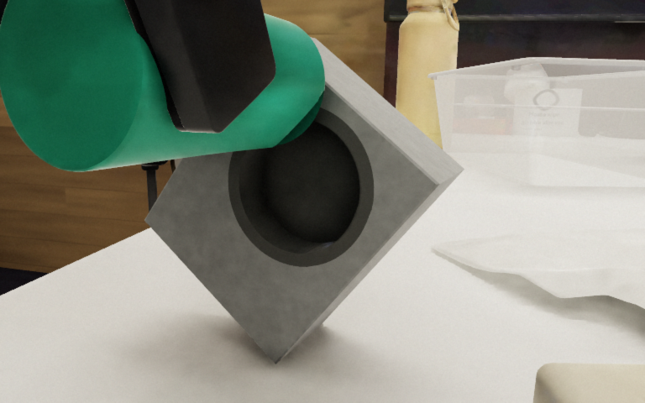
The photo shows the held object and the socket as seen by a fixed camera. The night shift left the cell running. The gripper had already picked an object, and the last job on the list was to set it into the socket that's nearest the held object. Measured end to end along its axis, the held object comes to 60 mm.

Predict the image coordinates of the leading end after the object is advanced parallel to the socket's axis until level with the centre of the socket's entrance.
(281, 85)
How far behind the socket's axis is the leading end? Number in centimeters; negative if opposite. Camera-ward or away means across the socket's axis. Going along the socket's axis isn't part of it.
0.06
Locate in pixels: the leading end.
(270, 84)
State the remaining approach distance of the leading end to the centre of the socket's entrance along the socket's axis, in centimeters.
0.55 cm
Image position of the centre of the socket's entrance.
(296, 187)
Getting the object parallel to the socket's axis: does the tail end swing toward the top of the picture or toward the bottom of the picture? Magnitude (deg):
down, 1°
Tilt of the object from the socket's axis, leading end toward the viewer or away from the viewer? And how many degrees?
away, 1°
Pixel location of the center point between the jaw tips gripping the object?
(148, 104)
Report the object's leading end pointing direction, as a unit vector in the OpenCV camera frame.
[0.42, -0.15, 0.89]
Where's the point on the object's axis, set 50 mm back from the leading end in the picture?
(115, 69)
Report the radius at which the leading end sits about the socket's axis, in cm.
2.70 cm
